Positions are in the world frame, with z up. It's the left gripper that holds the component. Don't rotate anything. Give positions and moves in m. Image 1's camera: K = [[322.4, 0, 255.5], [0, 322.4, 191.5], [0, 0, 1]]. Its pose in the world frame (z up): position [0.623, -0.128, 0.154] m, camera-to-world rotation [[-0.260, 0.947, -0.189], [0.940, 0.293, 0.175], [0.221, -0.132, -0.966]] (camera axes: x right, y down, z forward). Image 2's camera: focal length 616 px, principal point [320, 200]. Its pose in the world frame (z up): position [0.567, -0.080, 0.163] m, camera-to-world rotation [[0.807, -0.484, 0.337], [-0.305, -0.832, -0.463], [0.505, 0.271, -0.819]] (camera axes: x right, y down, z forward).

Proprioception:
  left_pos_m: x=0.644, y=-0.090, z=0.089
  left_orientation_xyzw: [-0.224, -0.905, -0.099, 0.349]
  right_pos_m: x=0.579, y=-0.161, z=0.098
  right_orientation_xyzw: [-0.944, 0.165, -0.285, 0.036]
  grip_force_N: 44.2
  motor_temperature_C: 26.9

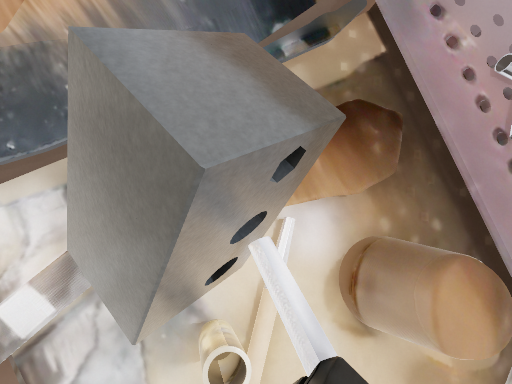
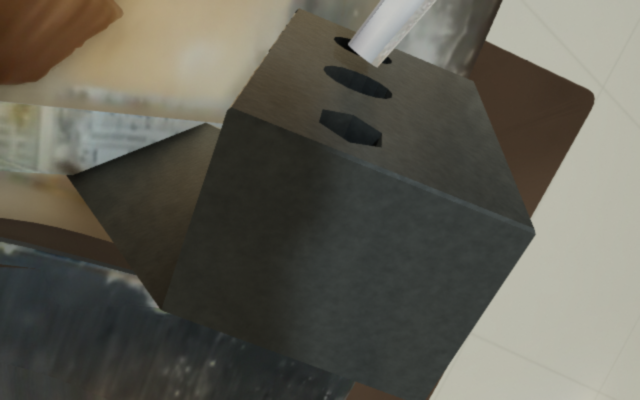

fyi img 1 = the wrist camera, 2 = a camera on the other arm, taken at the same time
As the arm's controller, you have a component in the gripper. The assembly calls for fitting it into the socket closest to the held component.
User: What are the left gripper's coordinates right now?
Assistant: x=0.644, y=-0.090, z=0.089

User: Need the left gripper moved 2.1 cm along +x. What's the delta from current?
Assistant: x=0.021, y=0.000, z=0.000
